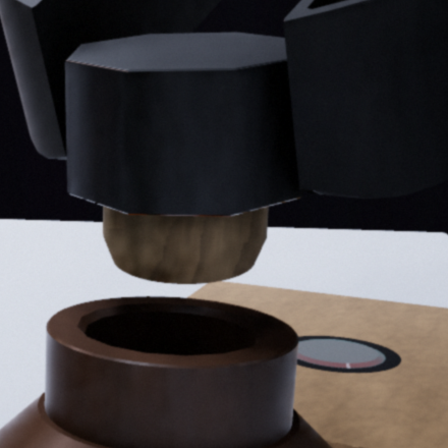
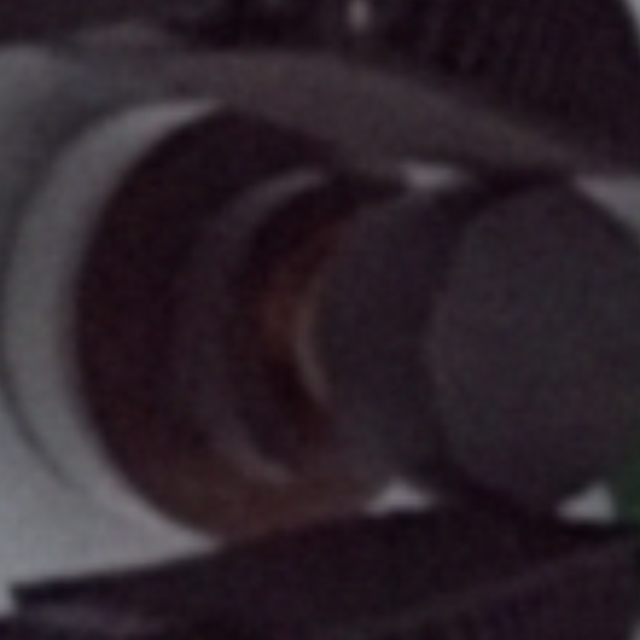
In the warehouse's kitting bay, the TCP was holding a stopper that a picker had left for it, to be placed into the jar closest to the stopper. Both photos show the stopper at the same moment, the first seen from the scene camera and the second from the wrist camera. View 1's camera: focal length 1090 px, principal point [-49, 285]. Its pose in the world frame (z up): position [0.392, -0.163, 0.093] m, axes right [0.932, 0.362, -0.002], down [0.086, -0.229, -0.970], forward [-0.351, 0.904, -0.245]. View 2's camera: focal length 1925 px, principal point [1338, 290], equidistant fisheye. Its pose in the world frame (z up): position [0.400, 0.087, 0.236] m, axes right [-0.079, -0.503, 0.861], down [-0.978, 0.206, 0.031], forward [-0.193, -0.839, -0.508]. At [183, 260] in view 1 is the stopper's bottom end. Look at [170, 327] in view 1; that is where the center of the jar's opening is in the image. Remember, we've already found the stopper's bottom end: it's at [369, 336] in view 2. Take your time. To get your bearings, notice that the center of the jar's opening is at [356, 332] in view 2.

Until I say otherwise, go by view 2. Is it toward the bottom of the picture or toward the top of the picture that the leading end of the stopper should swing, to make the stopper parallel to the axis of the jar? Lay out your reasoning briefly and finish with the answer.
Leading end at [369, 336]
20 mm back along its center line: [492, 342]
If it were straight, that would be at [473, 346]
The difference has a component of 5.6 px toward the top of the picture
At about 10.48 px/mm, that's 5.6 / 10.48 = 0.5 mm
Its back end leans asin(0.5 / 20) = 1° that way, so its leading end points toward the bottom of the picture
=> up
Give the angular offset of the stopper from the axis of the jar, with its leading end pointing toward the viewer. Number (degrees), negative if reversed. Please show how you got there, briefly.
If it were straight, the stopper would be seen about 31° from end-on
It's seen about 38° from end-on
Its back end leans 38 - 31 = 7° away from the viewer, so its leading end points toward the viewer
=> 7
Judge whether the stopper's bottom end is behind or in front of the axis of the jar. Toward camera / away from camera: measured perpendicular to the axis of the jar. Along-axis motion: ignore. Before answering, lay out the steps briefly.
View 2: leading end at [369, 336], jar at [356, 332]
View 1: leading end at [183, 260], jar at [170, 327]
Let g be the gap along the axis, d the offset away from view 2's camera, and s the offset downward in view 2
s ≈ 0.2 mm
In view 2 it looks 1.4 mm out along the axis: 0.51 g + 0.86 d = 1.4
In view 1 it looks 9.3 mm out along the axis: 0.96 g - 0.25 d + 0.12 s = 9.3
Solving: g = 8.7 mm, d = -3.6 mm
=> in front
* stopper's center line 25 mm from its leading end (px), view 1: [186, 80]
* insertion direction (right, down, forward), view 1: [0.00, 0.97, 0.24]
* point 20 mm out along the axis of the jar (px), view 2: [454, 342]
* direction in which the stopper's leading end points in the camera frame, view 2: [-0.92, -0.02, 0.40]
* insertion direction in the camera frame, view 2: [-0.86, -0.03, 0.51]
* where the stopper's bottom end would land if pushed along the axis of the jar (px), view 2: [329, 332]
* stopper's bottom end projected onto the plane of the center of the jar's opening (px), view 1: [180, 321]
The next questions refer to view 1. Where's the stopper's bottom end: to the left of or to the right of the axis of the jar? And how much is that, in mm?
right, 1.3 mm
